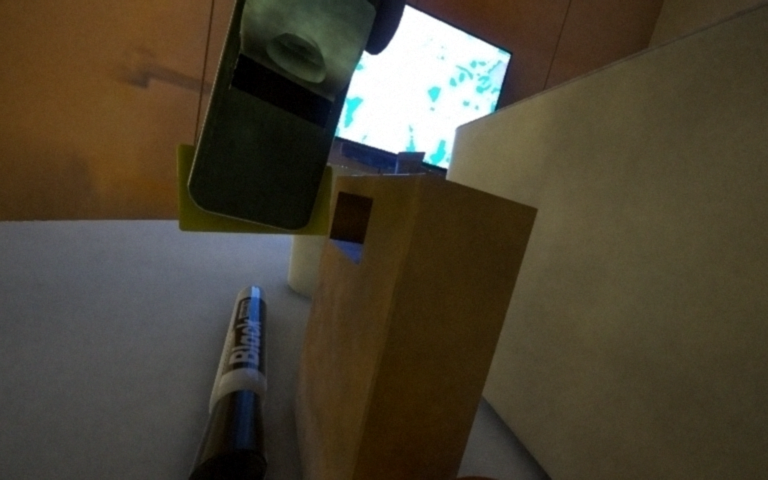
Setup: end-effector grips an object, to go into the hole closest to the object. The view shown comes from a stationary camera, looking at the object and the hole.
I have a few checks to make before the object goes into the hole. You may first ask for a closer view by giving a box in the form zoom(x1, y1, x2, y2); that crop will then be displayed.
zoom(260, 130, 440, 310)
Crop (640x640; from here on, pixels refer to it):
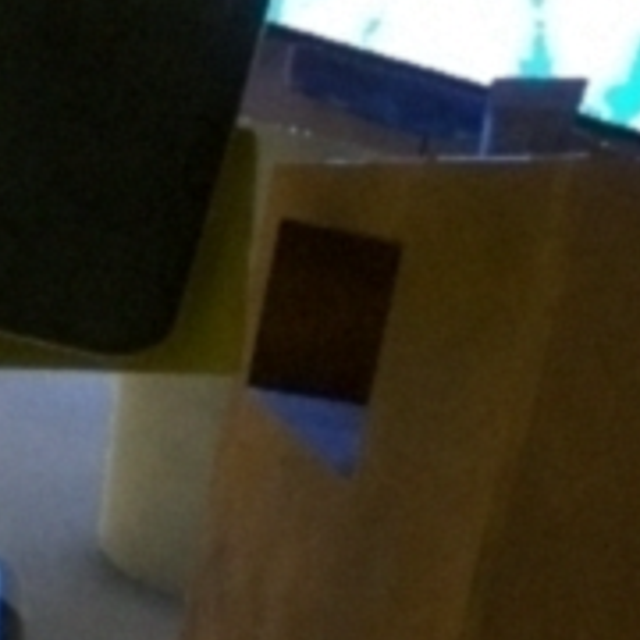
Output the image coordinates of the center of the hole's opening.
[309, 327]
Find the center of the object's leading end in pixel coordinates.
[203, 238]
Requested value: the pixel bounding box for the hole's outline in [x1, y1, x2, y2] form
[245, 217, 405, 484]
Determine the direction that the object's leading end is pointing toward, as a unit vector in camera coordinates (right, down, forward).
[0.90, 0.02, 0.44]
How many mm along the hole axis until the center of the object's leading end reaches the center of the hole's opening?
10.4 mm
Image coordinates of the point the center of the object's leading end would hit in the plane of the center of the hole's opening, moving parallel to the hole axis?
[326, 265]
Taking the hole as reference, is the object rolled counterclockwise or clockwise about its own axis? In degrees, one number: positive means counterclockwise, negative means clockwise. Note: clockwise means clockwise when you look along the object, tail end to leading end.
0
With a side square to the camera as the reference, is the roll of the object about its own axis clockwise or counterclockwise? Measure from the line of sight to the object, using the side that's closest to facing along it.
clockwise
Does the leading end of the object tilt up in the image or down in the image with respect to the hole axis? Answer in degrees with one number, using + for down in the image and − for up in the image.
-7
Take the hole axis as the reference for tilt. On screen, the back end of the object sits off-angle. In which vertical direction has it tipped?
Down
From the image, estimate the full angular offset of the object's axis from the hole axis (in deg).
7°
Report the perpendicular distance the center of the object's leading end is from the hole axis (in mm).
5.7 mm
